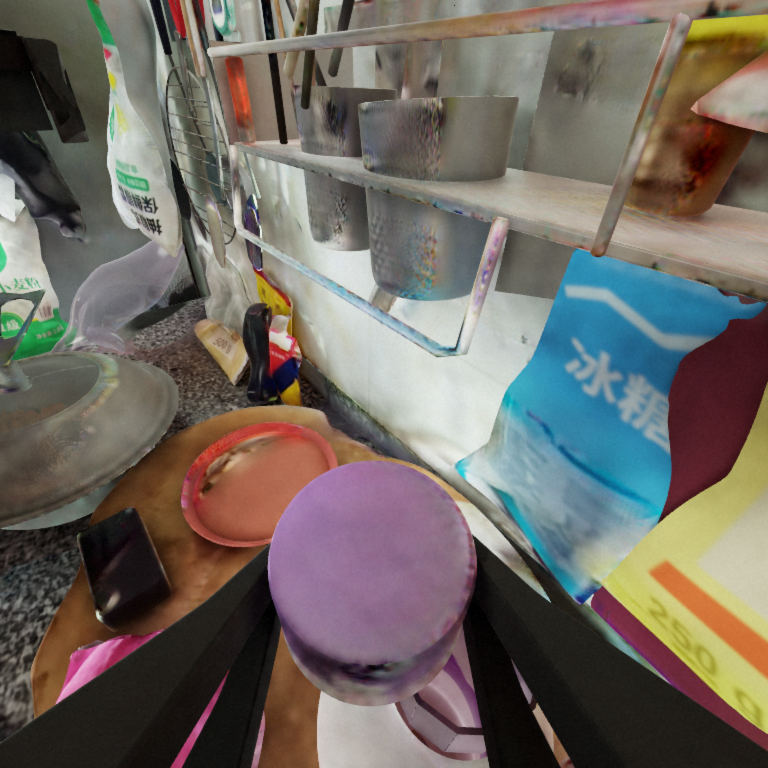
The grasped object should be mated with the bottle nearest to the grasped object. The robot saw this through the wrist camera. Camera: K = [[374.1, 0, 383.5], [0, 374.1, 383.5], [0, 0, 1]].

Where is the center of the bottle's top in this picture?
[467, 637]

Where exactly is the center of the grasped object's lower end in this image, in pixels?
[372, 589]

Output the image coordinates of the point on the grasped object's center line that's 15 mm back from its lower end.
[372, 565]

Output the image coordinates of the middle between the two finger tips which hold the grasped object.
[372, 552]

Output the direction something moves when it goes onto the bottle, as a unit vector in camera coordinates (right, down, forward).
[-0.03, 0.78, 0.62]

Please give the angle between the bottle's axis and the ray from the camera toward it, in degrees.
21

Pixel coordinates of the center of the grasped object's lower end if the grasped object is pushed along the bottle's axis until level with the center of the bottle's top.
[371, 612]

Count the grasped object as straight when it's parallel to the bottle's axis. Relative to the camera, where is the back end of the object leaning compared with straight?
Toward the camera

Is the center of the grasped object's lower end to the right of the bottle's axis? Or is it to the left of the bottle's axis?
left

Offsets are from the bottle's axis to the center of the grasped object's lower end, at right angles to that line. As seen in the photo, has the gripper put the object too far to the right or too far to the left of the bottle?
It has put it too far to the left.

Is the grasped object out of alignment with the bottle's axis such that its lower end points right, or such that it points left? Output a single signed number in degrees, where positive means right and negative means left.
-1

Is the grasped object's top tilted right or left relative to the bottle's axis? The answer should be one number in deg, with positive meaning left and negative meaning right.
-1
